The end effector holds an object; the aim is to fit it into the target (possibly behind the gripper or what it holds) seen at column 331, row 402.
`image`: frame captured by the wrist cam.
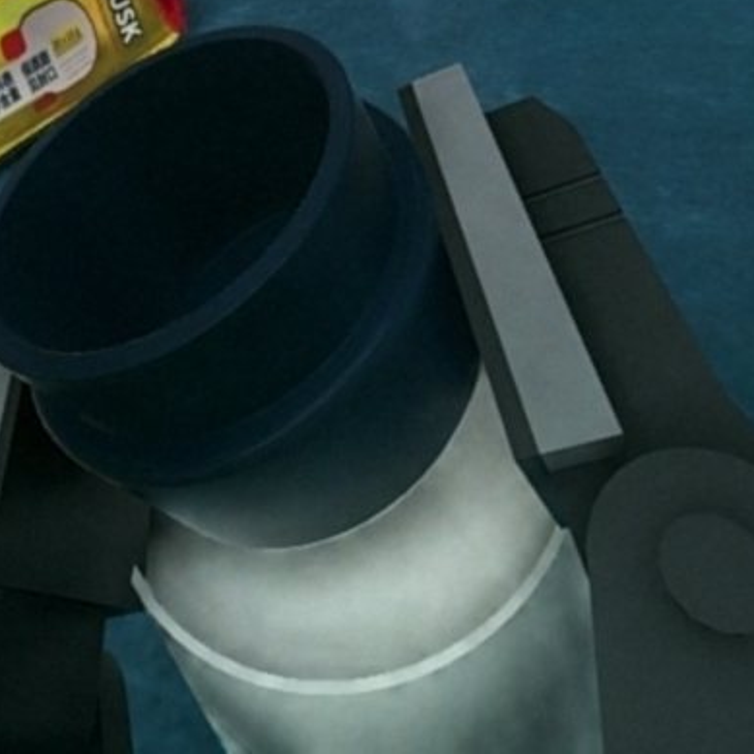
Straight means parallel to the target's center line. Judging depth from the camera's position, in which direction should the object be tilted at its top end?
Away from the camera's position
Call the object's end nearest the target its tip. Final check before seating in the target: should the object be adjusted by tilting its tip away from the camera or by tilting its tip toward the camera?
It should be adjusted by tilting its tip 5° toward the camera.
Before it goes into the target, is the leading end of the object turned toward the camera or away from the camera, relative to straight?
away
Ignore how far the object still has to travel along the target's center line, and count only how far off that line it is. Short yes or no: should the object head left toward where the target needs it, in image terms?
No
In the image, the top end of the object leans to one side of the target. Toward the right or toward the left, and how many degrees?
Toward the left, 13°
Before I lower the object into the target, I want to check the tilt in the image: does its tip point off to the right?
Yes
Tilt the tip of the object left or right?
Left
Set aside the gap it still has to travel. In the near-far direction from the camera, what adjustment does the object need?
Move it nearer the camera.
